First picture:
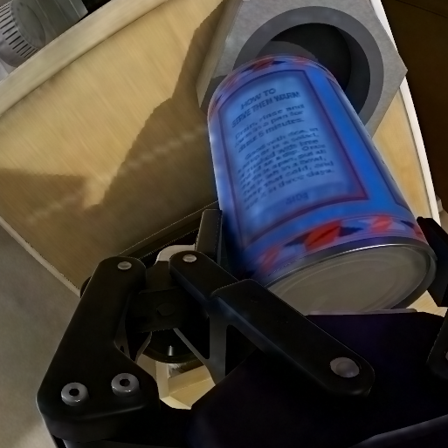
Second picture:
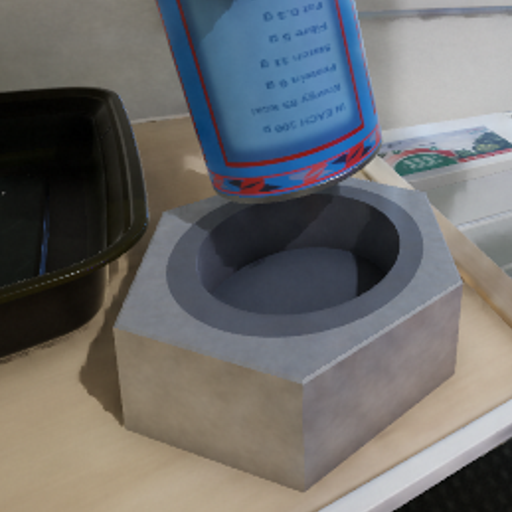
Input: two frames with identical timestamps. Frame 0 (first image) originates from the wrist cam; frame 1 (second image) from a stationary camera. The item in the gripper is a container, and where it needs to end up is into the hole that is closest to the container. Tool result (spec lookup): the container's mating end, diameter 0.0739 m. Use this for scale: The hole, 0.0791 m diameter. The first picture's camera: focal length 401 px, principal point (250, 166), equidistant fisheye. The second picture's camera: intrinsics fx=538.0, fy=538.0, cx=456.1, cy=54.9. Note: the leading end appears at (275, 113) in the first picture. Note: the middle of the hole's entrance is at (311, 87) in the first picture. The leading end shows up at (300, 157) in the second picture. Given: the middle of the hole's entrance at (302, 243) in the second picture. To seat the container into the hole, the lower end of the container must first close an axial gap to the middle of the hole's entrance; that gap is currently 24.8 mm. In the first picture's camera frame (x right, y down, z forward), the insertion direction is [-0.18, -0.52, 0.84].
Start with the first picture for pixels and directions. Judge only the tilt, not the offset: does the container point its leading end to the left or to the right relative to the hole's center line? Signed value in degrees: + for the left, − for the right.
-1
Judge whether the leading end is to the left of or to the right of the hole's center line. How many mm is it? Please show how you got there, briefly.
Leading end at (275, 113), hole at (311, 87)
Gap along the axis ≈ 24.8 mm
Pushed straight in, it lands at (265, 96)
Its miss has a component of 45.1 px to the left
Scale that way ≈ 1.62 px/mm
Offset = 45.1 / 1.62 = 27.8 mm
Final answer: Left, 27.8 mm
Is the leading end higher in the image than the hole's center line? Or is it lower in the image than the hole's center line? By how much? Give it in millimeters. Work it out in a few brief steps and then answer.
Leading end at (275, 113), hole at (311, 87)
Gap along the axis ≈ 24.8 mm
Pushed straight in, it lands at (265, 96)
Its miss has a component of 7.2 px toward the bottom of the picture
Scale that way ≈ 1.56 px/mm
Offset = 7.2 / 1.56 = 4.6 mm
Final answer: Lower, 4.6 mm
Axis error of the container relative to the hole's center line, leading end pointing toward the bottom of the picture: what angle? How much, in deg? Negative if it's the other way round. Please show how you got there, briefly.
Leading end at (275, 113)
50 mm back along its center line: (299, 180)
If it were straight, that would be at (303, 160)
The difference has a component of 21.2 px toward the bottom of the picture
At about 1.93 px/mm, that's 21.2 / 1.93 = 11.0 mm
Its tail end leans asin(11.0 / 50) = 13° that way, so its leading end points toward the top of the picture
Final answer: -13
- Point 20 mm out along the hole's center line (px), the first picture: (322, 99)
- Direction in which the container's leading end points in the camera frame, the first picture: [-0.17, -0.69, 0.70]
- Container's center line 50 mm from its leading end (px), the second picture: (273, 50)
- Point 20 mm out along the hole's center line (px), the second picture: (302, 200)
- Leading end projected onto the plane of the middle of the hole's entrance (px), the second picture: (300, 207)
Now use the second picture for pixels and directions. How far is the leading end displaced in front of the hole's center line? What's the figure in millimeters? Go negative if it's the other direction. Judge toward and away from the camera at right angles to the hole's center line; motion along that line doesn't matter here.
-28.3
